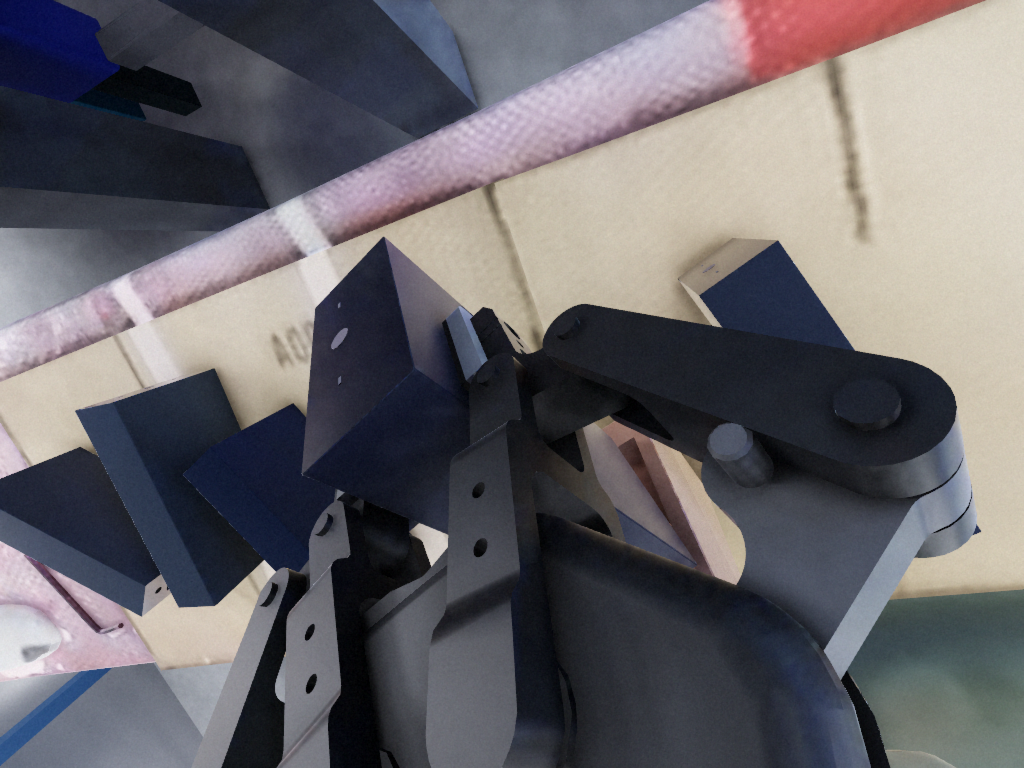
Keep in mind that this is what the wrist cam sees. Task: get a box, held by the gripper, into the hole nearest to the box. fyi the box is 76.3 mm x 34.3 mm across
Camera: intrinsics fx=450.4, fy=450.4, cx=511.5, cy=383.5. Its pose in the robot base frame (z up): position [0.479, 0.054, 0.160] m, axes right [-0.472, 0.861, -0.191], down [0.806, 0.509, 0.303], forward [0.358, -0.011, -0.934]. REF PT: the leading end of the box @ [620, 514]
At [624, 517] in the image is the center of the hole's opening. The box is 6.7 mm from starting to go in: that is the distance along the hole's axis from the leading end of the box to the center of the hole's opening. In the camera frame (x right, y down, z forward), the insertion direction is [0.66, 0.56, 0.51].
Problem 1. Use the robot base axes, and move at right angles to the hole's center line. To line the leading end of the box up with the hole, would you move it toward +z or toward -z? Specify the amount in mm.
-z, 1.9 mm
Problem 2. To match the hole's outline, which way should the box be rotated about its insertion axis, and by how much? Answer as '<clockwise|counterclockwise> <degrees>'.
clockwise 9.5
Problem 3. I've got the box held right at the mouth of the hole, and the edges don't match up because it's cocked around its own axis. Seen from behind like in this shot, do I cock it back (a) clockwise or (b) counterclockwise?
a
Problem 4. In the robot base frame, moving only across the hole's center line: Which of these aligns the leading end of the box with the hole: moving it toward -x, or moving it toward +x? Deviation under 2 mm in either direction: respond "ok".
ok
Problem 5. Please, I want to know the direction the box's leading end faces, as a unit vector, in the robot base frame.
[0.33, 0.77, -0.54]
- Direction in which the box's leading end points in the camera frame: [0.61, 0.49, 0.62]
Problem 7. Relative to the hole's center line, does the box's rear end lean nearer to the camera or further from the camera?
Nearer
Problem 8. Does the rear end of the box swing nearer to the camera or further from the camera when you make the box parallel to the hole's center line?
Further
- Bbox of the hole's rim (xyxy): [575, 436, 694, 617]
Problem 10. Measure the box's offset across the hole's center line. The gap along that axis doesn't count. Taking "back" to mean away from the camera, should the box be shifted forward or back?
back
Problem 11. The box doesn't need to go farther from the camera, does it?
Yes, it does.
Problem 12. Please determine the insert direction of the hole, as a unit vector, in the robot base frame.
[0.32, 0.84, -0.43]
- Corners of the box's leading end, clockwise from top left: [562, 476], [611, 437], [698, 565], [630, 610]
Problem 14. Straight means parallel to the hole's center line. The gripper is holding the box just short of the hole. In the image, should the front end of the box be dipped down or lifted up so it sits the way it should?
down
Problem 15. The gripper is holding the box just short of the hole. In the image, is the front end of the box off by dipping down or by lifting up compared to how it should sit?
up
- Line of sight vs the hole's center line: 38.5°
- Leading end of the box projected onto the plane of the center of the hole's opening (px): [627, 519]
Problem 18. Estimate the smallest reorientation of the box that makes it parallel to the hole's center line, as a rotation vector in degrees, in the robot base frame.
[7, -2, 2]
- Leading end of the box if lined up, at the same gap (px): [617, 511]
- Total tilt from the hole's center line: 7.6°
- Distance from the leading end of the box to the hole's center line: 2.3 mm
